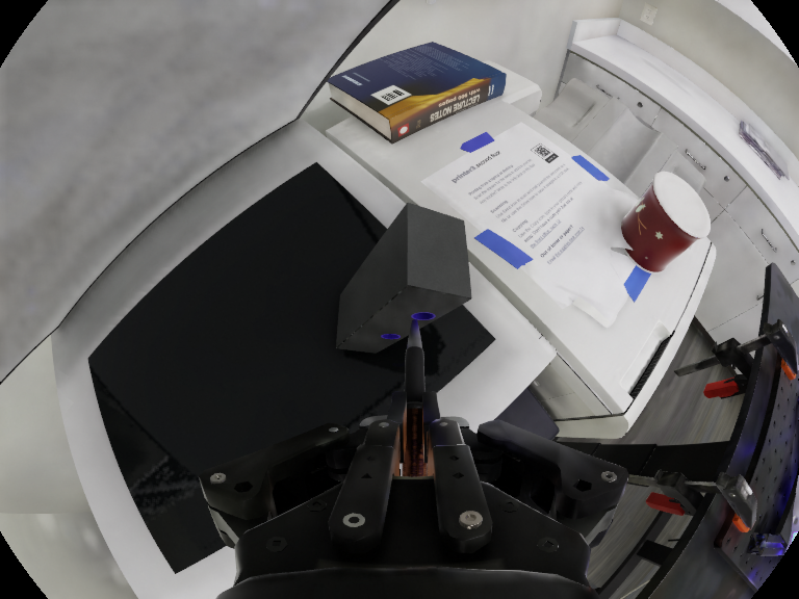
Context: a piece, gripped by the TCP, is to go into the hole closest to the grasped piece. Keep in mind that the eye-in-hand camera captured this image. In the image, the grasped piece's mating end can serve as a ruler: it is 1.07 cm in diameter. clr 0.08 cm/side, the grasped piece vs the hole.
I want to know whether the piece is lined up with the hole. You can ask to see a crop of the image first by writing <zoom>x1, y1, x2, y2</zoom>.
<zoom>370, 280, 480, 390</zoom>
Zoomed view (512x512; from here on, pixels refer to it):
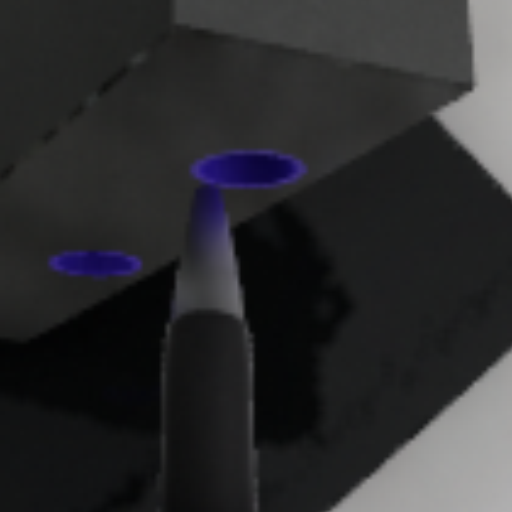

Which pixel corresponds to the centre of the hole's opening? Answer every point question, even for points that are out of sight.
[248, 170]

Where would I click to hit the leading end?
[207, 191]

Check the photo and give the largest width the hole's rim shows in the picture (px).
97 px

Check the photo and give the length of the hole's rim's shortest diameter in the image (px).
31 px

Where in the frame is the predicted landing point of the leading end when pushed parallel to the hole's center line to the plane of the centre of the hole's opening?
[207, 175]

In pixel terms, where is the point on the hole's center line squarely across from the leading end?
[248, 186]

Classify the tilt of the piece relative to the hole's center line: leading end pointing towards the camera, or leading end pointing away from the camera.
Away

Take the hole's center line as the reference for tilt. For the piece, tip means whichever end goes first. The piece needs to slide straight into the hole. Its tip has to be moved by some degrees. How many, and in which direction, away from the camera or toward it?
11 degrees, toward the camera.
